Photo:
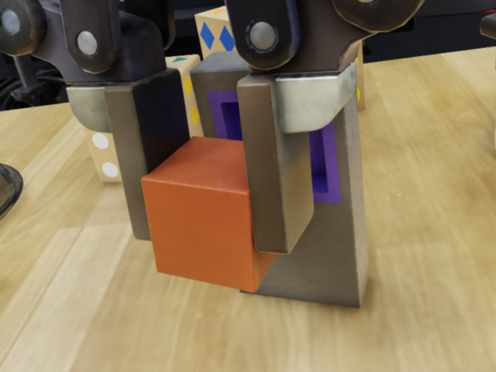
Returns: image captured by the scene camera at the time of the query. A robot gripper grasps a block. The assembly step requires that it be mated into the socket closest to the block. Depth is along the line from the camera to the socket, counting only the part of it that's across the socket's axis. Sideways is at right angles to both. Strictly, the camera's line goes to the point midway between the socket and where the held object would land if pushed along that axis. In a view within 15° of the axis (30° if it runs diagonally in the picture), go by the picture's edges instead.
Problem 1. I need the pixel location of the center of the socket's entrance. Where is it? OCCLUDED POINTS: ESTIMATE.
[274, 148]
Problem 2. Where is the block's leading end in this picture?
[241, 185]
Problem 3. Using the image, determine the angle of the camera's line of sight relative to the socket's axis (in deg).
33 deg
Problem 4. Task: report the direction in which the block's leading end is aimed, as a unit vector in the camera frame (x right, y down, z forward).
[0.37, -0.45, 0.81]
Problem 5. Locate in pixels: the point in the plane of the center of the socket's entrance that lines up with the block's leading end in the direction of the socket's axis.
[273, 140]
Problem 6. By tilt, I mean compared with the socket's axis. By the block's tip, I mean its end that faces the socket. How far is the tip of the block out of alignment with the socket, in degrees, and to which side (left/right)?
3 degrees, right
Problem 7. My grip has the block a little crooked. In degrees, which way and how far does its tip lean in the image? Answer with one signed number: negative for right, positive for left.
-3°
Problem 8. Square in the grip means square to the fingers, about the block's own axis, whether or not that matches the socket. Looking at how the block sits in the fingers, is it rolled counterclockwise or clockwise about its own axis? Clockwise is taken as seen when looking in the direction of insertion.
clockwise
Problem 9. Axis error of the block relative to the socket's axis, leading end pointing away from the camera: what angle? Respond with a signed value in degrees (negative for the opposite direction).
3
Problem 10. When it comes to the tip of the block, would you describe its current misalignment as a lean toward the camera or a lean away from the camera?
Away
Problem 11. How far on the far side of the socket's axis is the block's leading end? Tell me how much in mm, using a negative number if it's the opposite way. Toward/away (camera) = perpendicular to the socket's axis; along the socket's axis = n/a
-2.0
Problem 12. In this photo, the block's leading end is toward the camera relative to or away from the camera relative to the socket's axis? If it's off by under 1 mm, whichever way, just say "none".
toward
